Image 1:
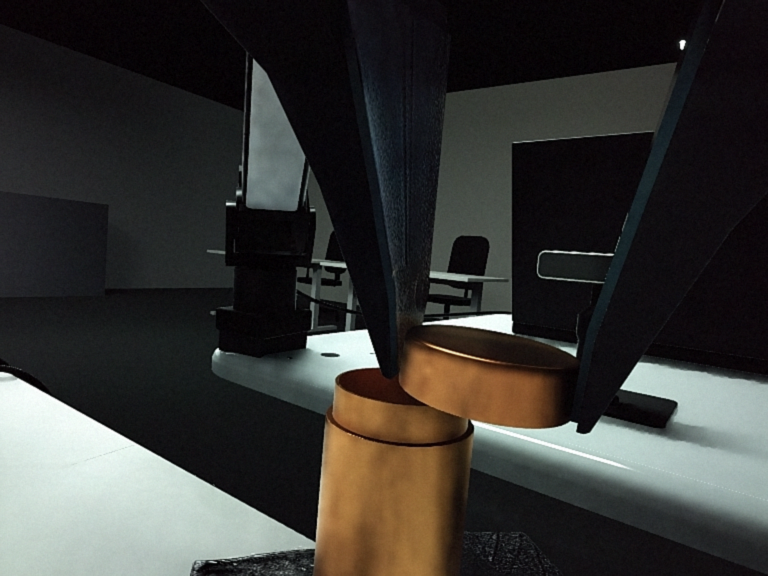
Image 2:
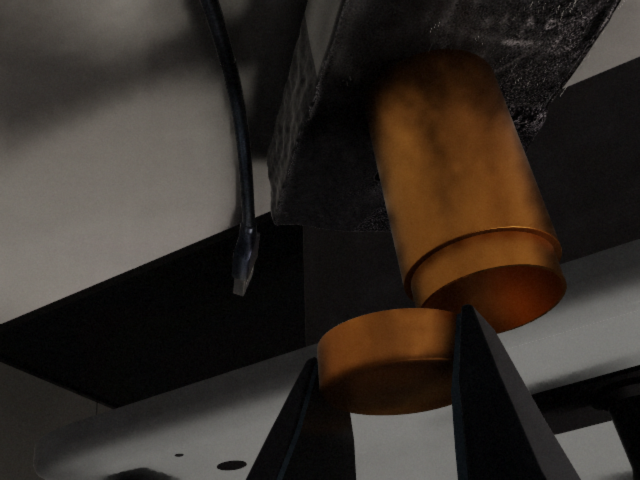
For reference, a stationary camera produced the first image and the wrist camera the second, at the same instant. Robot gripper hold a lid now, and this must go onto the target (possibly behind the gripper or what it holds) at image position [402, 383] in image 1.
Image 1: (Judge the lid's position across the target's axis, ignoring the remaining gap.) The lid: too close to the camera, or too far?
Too close
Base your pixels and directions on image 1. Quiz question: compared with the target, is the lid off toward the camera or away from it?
Toward it
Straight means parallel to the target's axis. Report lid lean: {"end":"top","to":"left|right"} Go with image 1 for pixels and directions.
{"end":"top","to":"right"}
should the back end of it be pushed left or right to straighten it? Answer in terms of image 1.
left
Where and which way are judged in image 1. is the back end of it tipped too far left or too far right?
right
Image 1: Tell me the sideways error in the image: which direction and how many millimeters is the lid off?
Right, 17 mm
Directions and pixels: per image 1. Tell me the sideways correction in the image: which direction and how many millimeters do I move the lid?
Left, 17 mm
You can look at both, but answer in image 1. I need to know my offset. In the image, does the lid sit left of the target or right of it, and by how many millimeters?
Right of it, 17 mm
